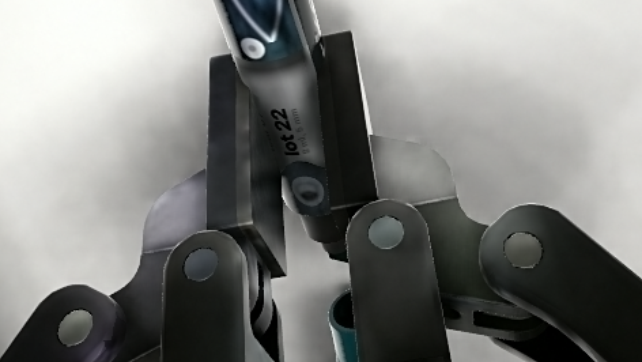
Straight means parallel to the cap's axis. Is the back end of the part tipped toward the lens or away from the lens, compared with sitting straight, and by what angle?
Toward the lens, 12°
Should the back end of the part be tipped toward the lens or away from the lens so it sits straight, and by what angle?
Away from the lens, 12°
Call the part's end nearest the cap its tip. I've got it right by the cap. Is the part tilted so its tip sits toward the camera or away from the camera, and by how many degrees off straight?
Tip away from the camera, 12°
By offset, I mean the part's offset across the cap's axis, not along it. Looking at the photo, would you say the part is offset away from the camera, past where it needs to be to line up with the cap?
No
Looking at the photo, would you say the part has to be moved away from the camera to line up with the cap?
Yes
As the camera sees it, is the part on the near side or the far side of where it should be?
the near side
